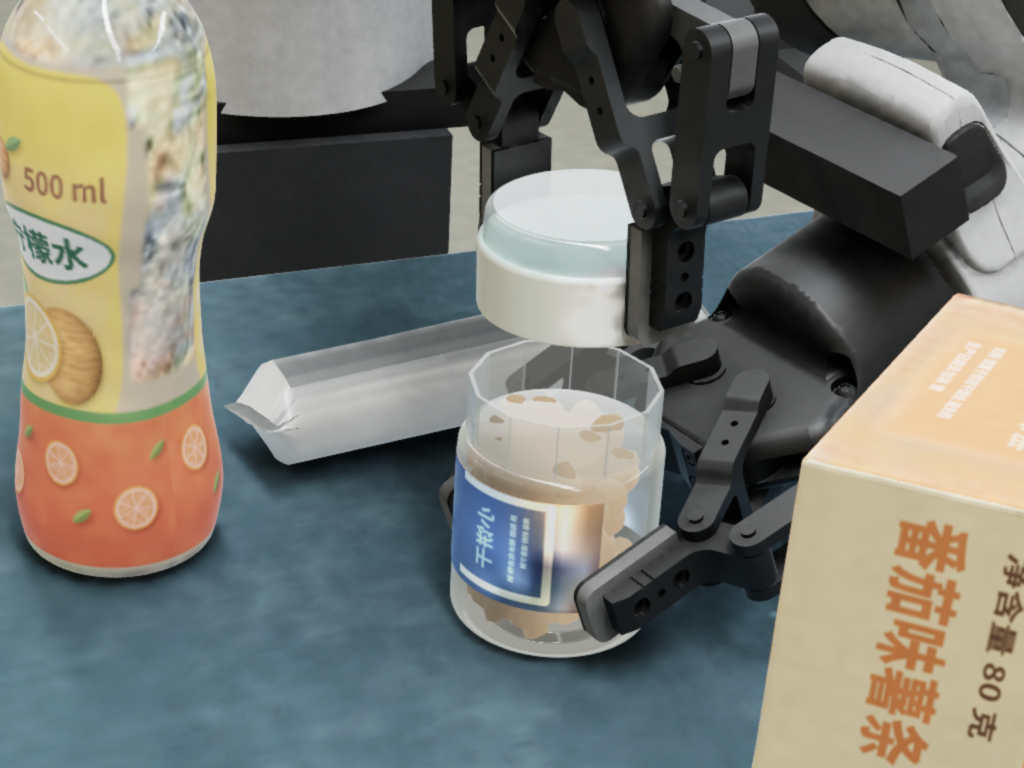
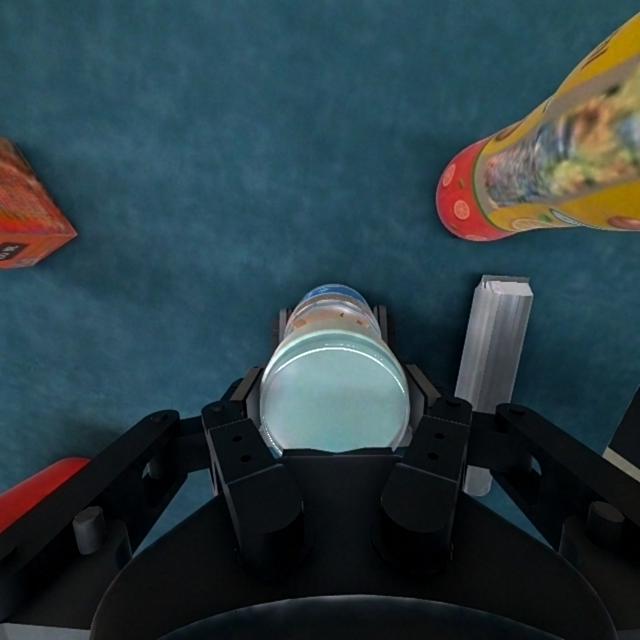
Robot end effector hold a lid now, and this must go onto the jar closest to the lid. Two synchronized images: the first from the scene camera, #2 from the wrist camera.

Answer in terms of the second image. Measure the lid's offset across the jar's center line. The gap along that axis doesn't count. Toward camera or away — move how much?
6.3 mm toward the camera.
